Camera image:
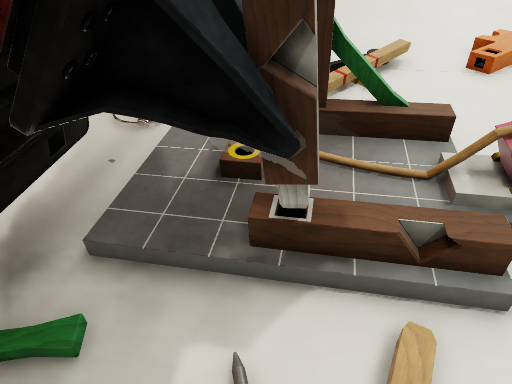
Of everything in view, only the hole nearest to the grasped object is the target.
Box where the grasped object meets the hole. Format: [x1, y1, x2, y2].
[250, 160, 350, 260]
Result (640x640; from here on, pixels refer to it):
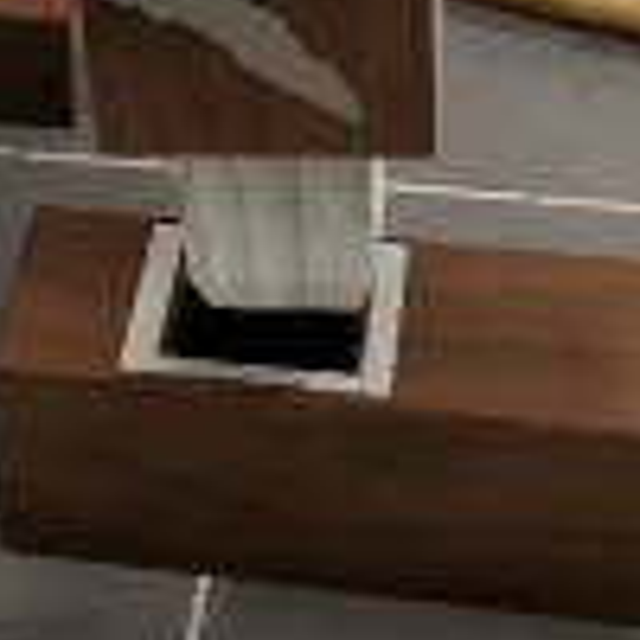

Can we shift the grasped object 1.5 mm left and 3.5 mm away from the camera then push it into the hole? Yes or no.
No. Swing the grasped object's tail end 4° right, pivoting on its lower end. Then make that move, and slide it straight in.

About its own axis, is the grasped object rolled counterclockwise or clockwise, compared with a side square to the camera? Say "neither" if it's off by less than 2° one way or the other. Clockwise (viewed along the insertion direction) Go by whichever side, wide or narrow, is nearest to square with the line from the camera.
clockwise
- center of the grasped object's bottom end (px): (290, 271)
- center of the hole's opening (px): (267, 305)
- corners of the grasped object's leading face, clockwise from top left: (217, 230), (374, 232), (367, 315), (204, 312)
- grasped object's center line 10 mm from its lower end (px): (282, 150)
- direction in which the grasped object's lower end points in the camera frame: [0.12, 0.79, 0.61]
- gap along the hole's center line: 6.0 mm
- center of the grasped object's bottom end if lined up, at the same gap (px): (268, 237)
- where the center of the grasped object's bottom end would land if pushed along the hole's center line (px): (288, 340)
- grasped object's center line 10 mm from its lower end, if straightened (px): (294, 150)
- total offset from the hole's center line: 3.9 mm
